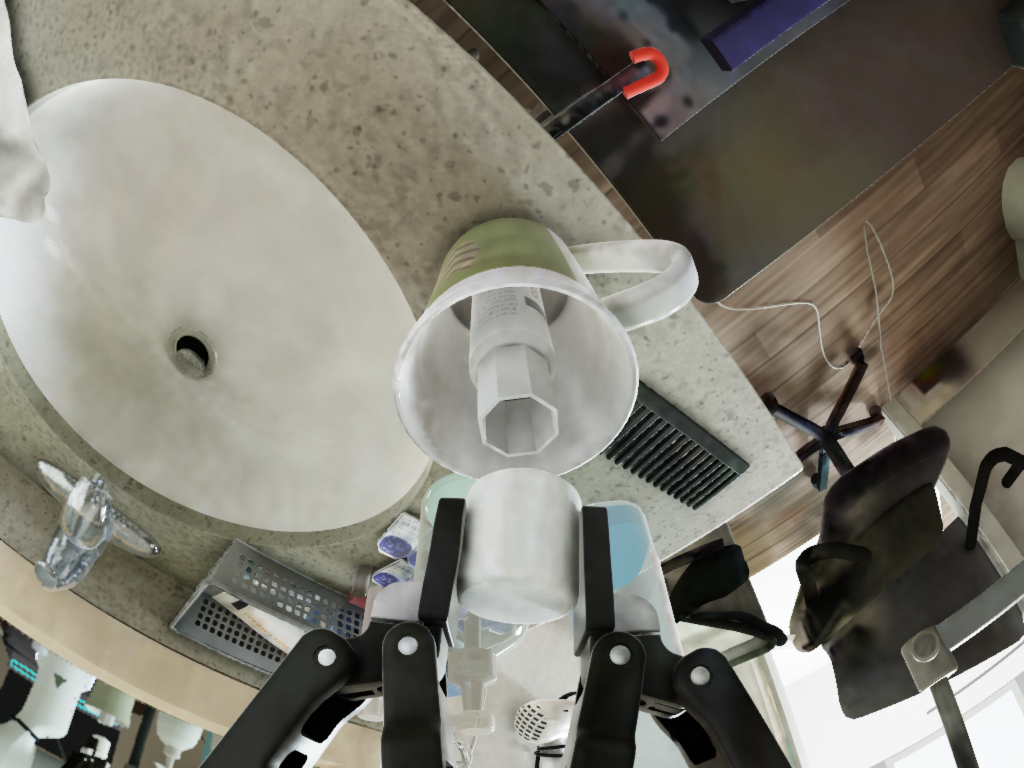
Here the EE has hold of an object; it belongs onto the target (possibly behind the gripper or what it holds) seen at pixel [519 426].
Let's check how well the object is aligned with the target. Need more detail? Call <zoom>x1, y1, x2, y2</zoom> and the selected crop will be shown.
<zoom>290, 320, 670, 700</zoom>
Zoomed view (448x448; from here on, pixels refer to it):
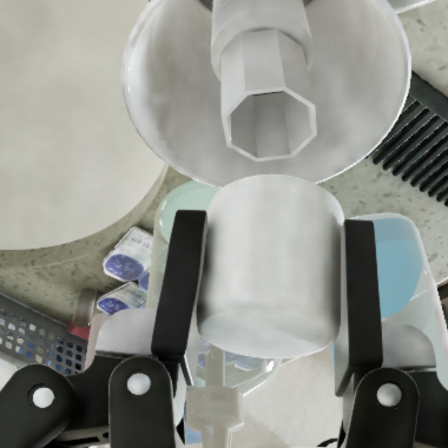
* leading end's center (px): [276, 212]
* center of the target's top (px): [270, 125]
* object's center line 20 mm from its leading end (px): [271, 280]
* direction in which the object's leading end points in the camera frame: [0.08, -0.66, 0.75]
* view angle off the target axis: 40°
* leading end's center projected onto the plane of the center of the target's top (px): [268, 136]
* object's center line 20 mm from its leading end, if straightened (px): [282, 275]
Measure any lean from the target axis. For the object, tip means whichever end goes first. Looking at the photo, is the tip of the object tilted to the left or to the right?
To the right.
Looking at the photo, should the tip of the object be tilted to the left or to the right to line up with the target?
To the left.
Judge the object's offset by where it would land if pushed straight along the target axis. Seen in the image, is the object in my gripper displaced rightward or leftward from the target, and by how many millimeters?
Leftward, 0.8 mm
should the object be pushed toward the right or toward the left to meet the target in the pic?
toward the right
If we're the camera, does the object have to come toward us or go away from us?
toward us
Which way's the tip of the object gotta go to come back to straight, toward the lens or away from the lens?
Away
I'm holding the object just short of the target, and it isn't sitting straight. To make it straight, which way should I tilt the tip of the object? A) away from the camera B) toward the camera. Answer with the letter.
A
